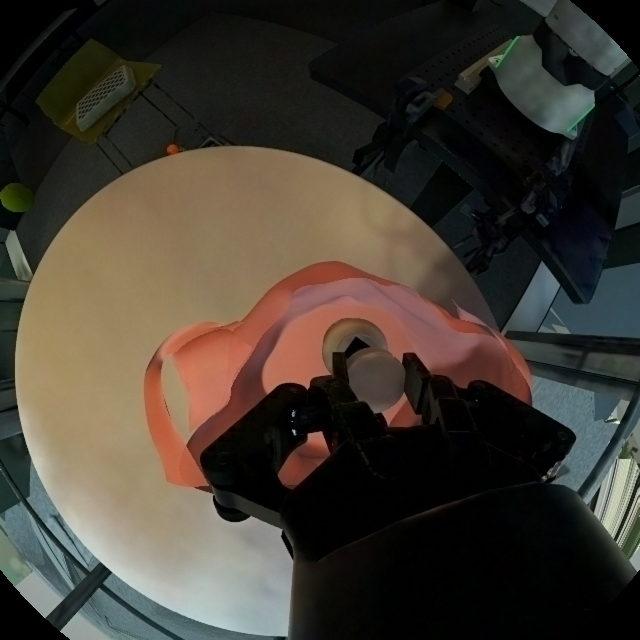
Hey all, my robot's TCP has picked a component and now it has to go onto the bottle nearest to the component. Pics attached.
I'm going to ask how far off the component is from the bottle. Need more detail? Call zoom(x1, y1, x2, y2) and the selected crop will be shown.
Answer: zoom(320, 300, 430, 410)
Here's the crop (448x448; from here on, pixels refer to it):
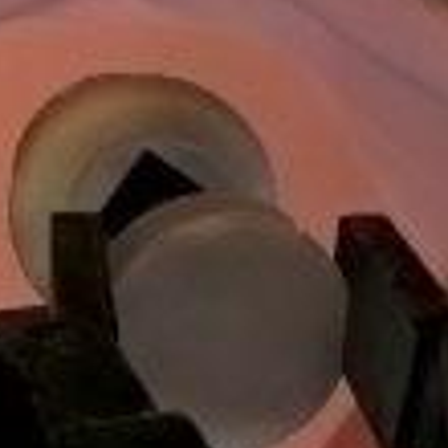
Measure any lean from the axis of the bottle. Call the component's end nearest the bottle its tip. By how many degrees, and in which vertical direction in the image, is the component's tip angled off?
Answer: 9° up
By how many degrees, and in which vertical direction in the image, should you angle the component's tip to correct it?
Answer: 9° down
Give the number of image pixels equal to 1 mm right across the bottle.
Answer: 5.5
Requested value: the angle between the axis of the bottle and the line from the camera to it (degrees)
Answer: 10°
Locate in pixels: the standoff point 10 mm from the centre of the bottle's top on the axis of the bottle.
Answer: [165, 235]
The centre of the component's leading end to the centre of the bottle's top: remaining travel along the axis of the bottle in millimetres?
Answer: Hard to tell from nearly end-on: probably 31 to 52 mm. A look from the side would help.
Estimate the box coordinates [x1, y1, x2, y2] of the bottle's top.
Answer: [75, 144, 241, 309]
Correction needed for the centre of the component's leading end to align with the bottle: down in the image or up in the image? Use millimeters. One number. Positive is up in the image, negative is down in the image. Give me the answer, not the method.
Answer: +8.7
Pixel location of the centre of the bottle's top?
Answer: [159, 227]
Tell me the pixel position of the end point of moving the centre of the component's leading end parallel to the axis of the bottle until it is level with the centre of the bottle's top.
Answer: [177, 275]
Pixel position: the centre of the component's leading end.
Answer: [207, 314]
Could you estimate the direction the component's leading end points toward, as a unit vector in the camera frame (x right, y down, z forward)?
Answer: [-0.06, -0.17, 0.98]
